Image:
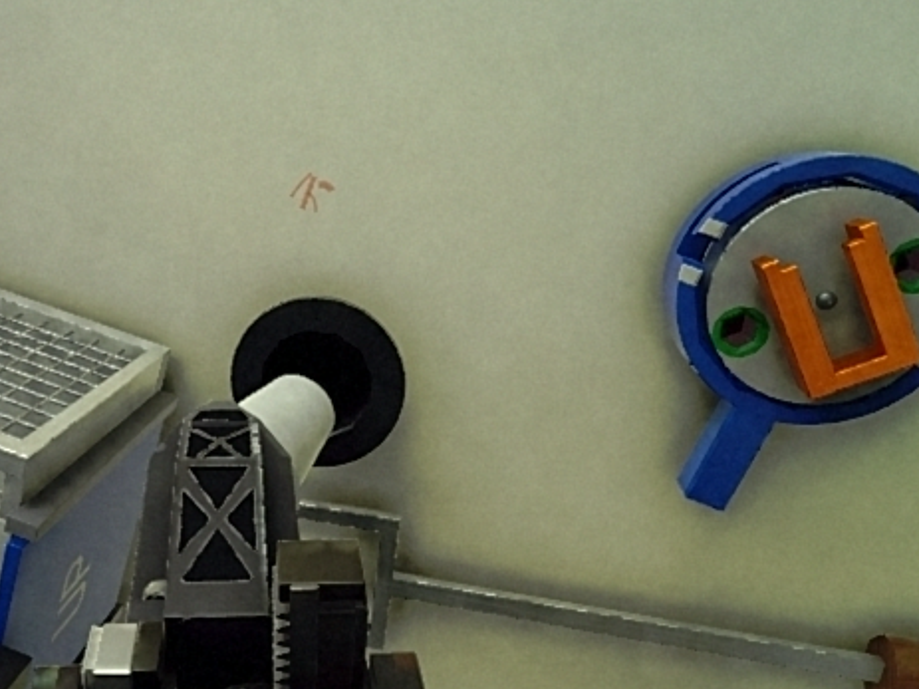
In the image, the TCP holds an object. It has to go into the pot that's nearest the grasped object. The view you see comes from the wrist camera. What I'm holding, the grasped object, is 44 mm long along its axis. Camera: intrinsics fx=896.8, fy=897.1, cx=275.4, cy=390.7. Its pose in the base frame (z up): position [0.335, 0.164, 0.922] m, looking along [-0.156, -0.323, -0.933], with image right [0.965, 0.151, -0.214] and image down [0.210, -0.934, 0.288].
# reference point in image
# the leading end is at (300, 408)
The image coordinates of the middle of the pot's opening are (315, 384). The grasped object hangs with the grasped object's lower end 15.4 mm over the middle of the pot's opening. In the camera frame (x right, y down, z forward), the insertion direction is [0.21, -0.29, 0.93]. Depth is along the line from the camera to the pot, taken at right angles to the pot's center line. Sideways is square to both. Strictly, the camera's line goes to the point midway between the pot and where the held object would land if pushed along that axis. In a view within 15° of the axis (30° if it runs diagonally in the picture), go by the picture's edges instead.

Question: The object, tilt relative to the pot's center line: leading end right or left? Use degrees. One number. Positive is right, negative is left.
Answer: +8
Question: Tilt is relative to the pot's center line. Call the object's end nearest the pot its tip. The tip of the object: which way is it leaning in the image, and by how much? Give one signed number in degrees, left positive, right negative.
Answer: -8°
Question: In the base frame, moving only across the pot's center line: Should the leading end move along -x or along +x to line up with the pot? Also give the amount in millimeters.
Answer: +x, 1 mm
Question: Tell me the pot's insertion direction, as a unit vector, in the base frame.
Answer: [0.00, 0.00, -1.00]
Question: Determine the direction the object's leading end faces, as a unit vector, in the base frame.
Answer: [0.24, 0.27, -0.93]
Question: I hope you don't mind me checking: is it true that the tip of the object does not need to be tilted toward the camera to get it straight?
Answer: Yes
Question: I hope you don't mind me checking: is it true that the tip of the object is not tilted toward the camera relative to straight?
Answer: No
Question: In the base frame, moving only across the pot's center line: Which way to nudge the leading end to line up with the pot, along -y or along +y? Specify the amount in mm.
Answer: +y, 2 mm
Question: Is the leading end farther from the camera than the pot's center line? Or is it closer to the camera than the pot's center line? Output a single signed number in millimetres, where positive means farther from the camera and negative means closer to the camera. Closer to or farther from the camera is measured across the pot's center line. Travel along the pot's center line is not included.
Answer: +3
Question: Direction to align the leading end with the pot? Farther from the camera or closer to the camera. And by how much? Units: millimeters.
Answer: closer, 3 mm
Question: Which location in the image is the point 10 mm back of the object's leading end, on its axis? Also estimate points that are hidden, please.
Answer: (283, 426)
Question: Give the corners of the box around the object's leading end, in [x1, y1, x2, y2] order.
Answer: [267, 374, 335, 441]
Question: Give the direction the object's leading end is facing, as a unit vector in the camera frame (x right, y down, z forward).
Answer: [0.47, -0.47, 0.75]
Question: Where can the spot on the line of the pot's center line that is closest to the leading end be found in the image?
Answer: (305, 401)
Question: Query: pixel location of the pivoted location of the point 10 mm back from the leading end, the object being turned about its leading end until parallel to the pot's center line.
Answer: (293, 420)
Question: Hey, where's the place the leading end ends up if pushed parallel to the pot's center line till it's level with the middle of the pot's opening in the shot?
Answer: (311, 391)
